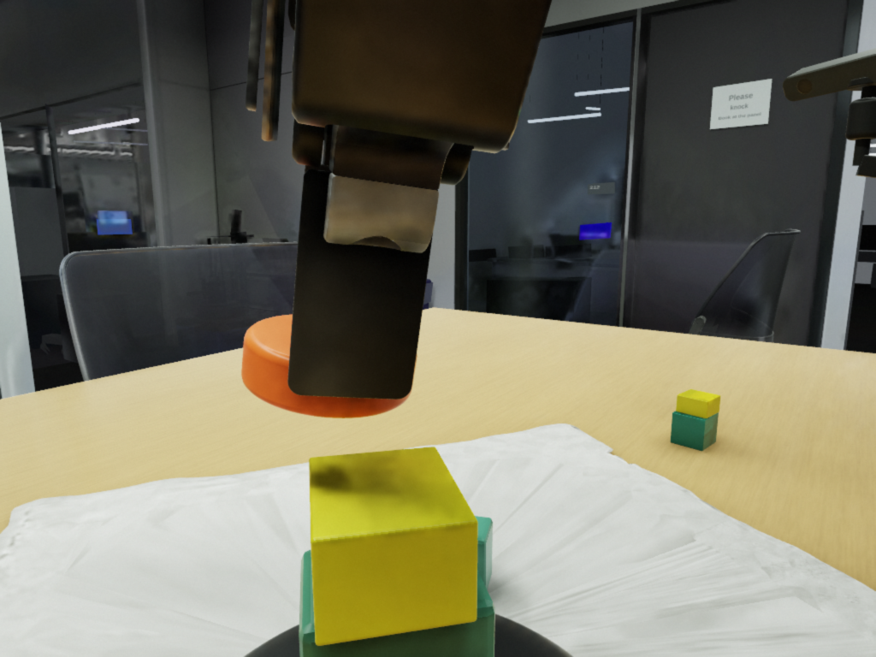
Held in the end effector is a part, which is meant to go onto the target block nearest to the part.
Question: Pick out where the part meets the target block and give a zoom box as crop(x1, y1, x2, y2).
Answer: crop(160, 180, 610, 630)
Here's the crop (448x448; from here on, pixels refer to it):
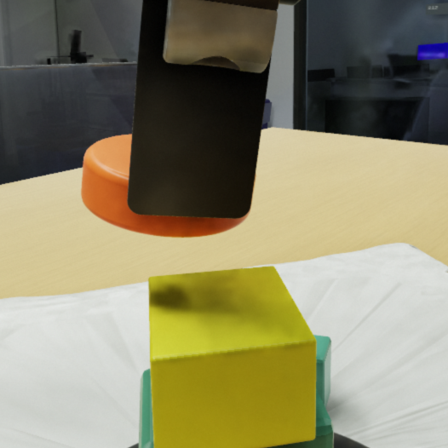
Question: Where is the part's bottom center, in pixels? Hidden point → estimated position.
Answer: x=167, y=203
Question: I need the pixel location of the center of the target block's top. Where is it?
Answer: x=222, y=303
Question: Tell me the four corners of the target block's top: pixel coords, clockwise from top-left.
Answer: x=147, y=275, x=275, y=264, x=318, y=339, x=148, y=359
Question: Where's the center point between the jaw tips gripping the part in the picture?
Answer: x=185, y=177
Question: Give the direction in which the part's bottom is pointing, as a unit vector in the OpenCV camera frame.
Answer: [-0.16, 0.95, 0.27]
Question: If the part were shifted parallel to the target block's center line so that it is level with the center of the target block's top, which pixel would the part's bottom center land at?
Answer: x=170, y=279
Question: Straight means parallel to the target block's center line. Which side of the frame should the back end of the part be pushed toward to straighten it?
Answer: Left
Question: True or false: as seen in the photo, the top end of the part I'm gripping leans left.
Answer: False
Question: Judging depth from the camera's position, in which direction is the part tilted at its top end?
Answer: Toward the camera's position
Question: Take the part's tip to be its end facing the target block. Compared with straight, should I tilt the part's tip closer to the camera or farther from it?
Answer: Closer to the camera.
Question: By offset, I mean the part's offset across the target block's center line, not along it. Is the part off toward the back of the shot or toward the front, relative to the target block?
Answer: Toward the back
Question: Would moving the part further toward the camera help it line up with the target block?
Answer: Yes
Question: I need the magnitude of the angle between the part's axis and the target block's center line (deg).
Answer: 10°
